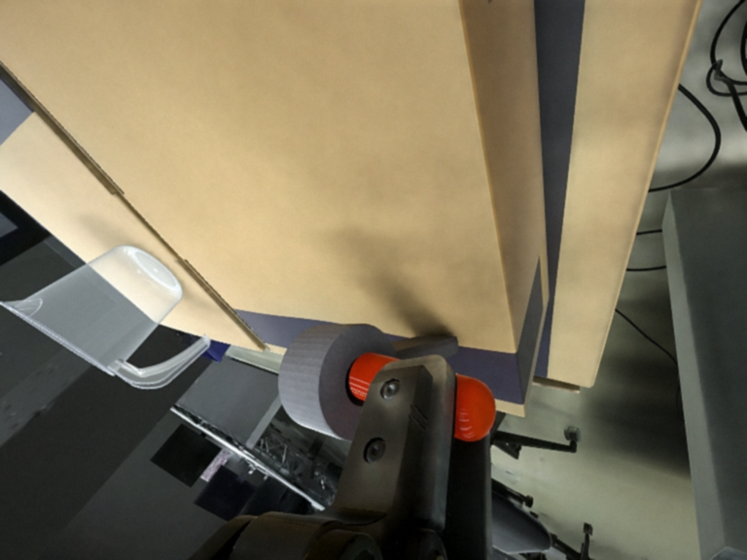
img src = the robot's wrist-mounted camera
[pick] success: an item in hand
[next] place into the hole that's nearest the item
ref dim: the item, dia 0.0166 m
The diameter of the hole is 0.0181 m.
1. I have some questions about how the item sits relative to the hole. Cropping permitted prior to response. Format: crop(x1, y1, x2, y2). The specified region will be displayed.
crop(290, 270, 560, 540)
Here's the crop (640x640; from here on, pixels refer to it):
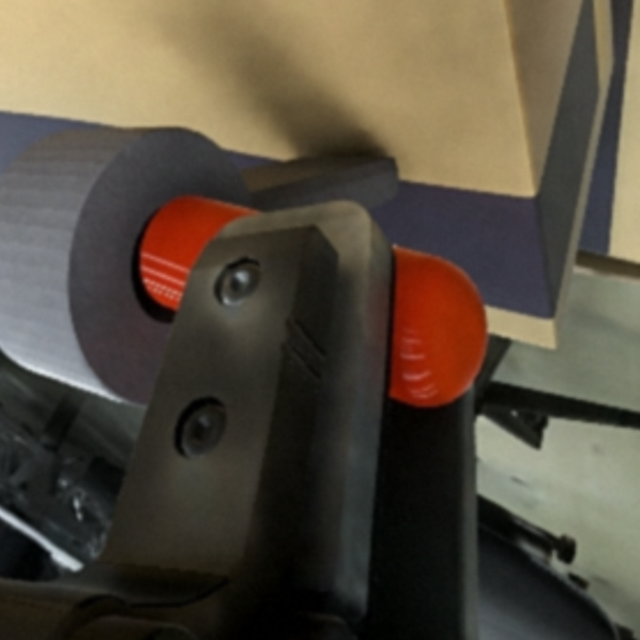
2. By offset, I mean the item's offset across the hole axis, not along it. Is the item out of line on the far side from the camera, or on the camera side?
On the camera side, 1.5 mm.
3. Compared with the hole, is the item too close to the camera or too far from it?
Too close
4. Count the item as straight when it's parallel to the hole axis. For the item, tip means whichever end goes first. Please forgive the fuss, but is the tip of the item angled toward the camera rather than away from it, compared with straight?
No
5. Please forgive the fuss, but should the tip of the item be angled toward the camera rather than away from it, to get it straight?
Yes
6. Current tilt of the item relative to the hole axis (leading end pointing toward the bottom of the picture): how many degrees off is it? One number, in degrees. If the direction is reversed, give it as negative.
-7
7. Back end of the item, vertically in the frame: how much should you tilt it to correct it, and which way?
7°, up
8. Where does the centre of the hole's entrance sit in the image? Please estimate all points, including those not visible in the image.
[174, 261]
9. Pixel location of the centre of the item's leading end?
[181, 249]
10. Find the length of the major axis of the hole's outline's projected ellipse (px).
121
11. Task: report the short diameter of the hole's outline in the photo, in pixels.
82
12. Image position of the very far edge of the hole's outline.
[213, 266]
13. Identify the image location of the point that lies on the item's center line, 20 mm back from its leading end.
[277, 281]
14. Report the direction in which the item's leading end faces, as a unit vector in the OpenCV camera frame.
[-0.66, 0.01, 0.75]
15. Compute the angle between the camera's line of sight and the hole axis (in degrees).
45
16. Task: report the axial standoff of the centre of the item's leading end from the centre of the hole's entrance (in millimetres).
2.7
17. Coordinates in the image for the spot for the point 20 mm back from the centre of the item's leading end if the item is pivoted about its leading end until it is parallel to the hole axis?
[285, 263]
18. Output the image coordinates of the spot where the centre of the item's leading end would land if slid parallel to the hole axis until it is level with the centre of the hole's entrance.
[169, 248]
